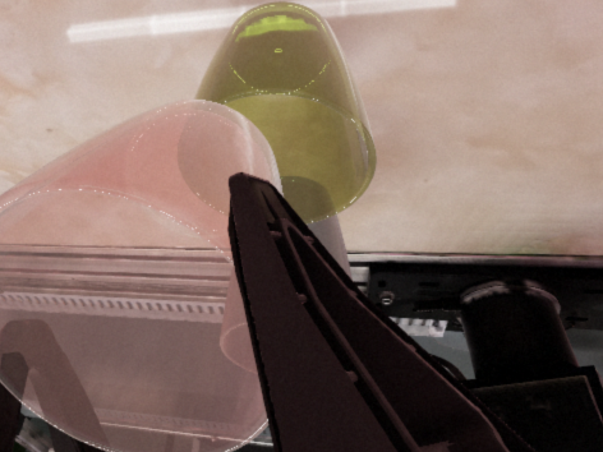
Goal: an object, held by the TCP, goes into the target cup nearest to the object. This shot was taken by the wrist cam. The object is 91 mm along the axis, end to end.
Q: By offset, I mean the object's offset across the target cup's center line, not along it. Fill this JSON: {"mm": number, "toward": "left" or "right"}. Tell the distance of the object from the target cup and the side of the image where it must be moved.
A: {"mm": 29.2, "toward": "right"}
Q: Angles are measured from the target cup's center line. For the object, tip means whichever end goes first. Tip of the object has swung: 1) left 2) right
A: 2
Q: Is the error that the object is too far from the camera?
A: No
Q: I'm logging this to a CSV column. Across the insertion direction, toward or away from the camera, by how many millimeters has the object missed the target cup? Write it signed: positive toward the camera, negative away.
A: 9.5
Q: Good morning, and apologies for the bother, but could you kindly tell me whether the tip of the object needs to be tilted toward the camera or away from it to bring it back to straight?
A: Toward
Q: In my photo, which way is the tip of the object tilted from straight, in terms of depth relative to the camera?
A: Away from the camera
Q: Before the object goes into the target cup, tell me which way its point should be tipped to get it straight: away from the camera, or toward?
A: Toward
